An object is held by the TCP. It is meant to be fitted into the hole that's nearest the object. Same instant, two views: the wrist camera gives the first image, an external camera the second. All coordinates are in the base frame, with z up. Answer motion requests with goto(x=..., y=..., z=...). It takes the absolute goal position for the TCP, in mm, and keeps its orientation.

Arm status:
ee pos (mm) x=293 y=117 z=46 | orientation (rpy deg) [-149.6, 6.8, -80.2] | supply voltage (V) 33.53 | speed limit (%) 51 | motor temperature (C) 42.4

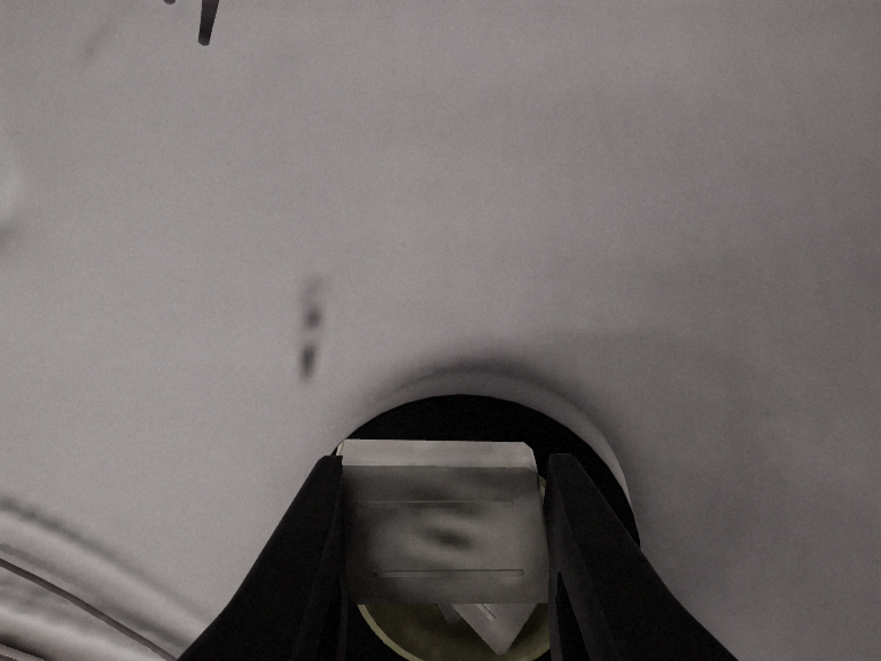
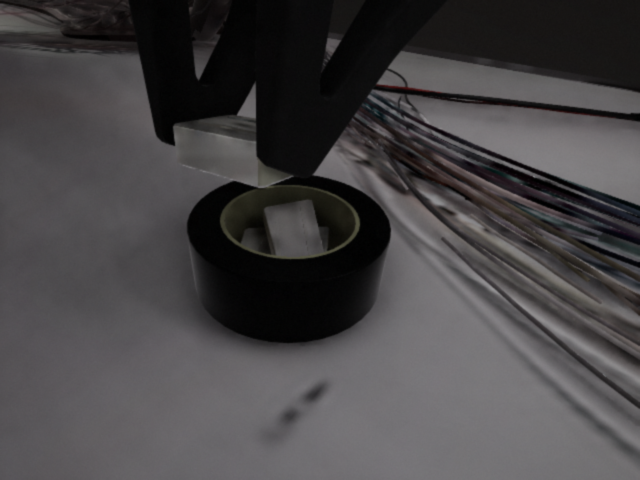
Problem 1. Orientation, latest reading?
[-149.6, 6.8, -80.2]
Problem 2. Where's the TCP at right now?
x=293 y=117 z=46
